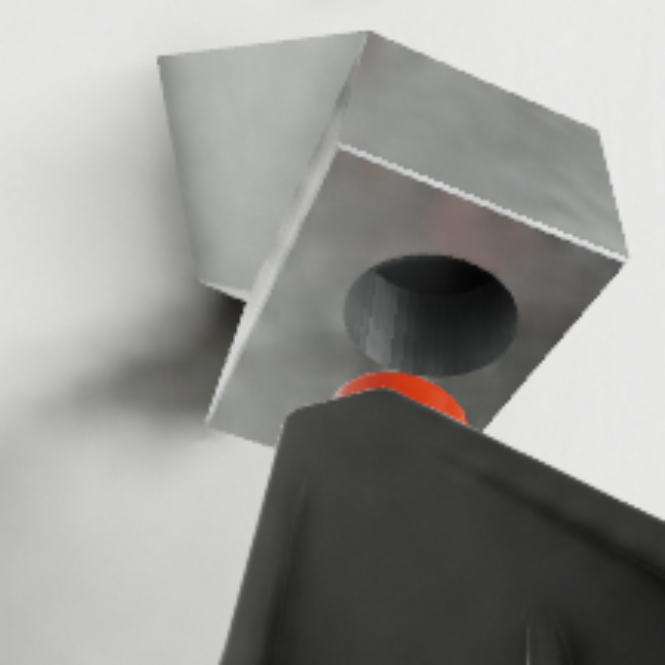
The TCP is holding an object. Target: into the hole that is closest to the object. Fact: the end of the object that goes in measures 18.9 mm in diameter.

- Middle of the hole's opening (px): (430, 319)
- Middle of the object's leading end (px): (399, 420)
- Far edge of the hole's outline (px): (424, 376)
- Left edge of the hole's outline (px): (342, 311)
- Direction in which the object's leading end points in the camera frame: [0.17, -0.51, 0.84]
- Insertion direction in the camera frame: [0.07, -0.57, 0.82]
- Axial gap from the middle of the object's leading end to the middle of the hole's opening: 18 mm
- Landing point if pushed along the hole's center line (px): (410, 311)
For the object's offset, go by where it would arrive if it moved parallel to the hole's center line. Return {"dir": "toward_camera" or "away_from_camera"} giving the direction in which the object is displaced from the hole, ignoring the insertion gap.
{"dir": "toward_camera"}
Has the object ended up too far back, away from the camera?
No
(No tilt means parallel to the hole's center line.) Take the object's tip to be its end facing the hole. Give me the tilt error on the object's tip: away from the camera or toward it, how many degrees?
Away from the camera, 3°
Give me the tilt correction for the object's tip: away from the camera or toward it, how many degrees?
Toward the camera, 3°
